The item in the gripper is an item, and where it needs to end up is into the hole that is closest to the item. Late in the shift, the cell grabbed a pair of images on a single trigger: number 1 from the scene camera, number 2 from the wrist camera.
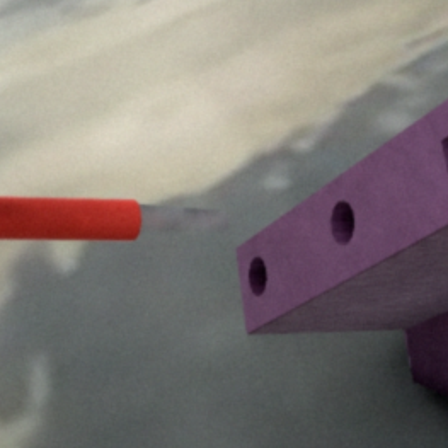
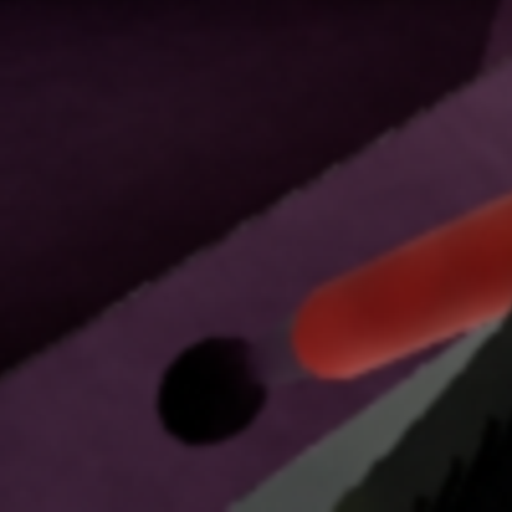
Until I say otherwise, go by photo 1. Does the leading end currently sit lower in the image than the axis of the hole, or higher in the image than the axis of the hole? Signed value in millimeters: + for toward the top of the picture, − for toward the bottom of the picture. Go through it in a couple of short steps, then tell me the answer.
Leading end at [224, 221], hole at [342, 222]
Gap along the axis ≈ 21.5 mm
Pushed straight in, it lands at [348, 223]
Its miss has a component of 0.4 px toward the bottom of the picture
Scale that way ≈ 6.36 px/mm
Offset = 0.4 / 6.36 = 0.1 mm
Answer: -0.1
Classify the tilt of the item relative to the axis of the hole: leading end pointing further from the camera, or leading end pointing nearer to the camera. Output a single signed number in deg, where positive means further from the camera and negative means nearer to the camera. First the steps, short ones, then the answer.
If it were straight, the item would be seen about 65° from end-on
It's seen about 66° from end-on
Its rear end leans 66 - 65 = 1° further from the camera, so its leading end points nearer to the camera
Answer: -1
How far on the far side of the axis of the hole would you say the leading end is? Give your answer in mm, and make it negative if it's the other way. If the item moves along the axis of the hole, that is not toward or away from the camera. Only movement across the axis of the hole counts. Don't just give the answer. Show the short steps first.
Photo 1: leading end at [224, 221], hole at [342, 222]
Photo 2: leading end at [272, 358], hole at [214, 390]
Let g be the gap along the axis, d the offset away from photo 1's camera, and s the offset downward in photo 1
s ≈ 0.1 mm
In photo 1 it looks 17.5 mm out along the axis: 0.86 g + 0.52 d = 17.5
In photo 2 it looks 3.5 mm out along the axis: 0.24 g + 0.96 d + 0.12 s = 3.5
Solving: g = 21.4 mm, d = -1.7 mm
Answer: -1.7
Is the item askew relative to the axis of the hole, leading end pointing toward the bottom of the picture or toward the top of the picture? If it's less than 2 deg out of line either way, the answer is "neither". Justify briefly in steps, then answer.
Leading end at [224, 221]
20 mm back along its center line: [95, 219]
If it were straight, that would be at [96, 219]
The difference has a component of 0.4 px toward the top of the picture
At about 7.11 px/mm, that's 0.4 / 7.11 = 0.1 mm
Its rear end leans asin(0.1 / 20) = 0° that way
Answer: neither
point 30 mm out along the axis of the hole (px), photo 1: [167, 220]
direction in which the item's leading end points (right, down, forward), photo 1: [0.91, 0.05, 0.42]
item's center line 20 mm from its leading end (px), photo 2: [375, 313]
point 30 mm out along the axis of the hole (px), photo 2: [340, 332]
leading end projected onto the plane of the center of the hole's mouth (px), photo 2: [187, 398]
